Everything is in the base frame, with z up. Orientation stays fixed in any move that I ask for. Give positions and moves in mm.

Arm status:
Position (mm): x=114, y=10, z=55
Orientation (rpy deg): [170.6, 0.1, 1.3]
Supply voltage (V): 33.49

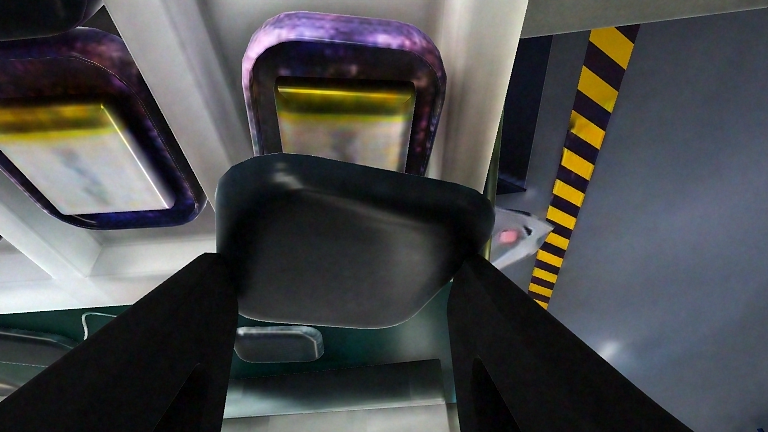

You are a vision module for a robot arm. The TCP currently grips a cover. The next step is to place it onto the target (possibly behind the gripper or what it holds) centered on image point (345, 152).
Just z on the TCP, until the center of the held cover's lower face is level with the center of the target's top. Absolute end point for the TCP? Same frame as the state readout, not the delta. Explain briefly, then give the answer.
Now at x=114, y=10, z=55
Move by x=0, y=0, z=-28
x: 114 + 0 = 114
y: 10 + 0 = 10
z: 55 - 28 = 27
=> x=114, y=10, z=27
